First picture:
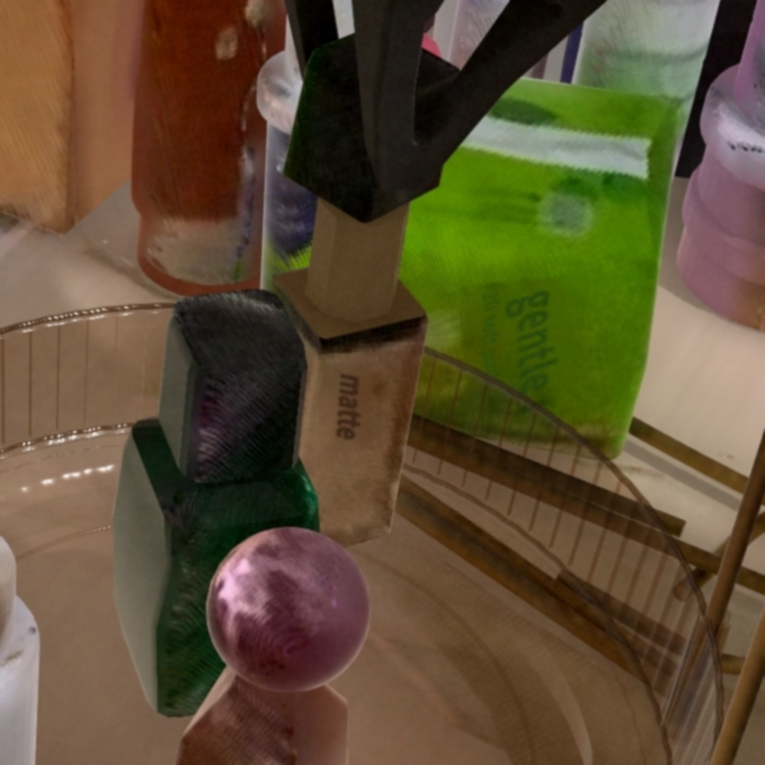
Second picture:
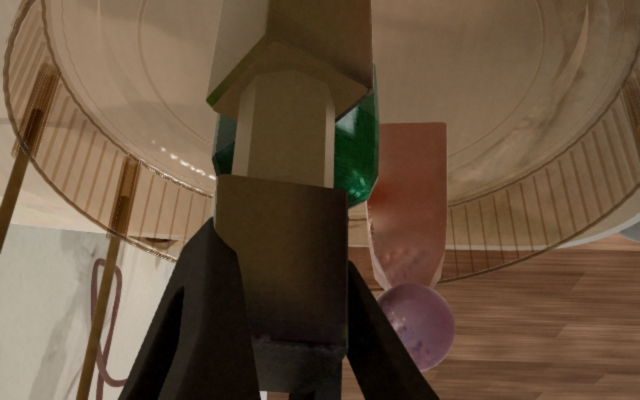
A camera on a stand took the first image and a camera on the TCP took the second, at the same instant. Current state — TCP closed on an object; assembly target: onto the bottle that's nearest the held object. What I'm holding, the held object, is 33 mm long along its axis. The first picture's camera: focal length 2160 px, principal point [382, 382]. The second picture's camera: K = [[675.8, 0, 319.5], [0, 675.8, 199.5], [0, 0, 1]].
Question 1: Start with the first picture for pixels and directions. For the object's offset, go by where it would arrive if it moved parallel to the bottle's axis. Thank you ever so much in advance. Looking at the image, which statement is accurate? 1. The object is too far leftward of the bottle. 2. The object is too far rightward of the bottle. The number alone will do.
1

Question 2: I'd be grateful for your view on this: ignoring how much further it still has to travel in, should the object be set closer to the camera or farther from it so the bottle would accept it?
closer

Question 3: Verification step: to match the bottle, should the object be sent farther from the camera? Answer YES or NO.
NO

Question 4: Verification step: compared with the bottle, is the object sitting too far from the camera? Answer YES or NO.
YES

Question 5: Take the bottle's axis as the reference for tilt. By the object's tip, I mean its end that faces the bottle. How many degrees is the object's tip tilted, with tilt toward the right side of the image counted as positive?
-3°

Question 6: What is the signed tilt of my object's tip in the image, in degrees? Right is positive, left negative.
-3°

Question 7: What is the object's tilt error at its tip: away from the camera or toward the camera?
The tip is off by 3° toward the camera.

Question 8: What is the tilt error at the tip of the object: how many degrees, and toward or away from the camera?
3° toward the camera
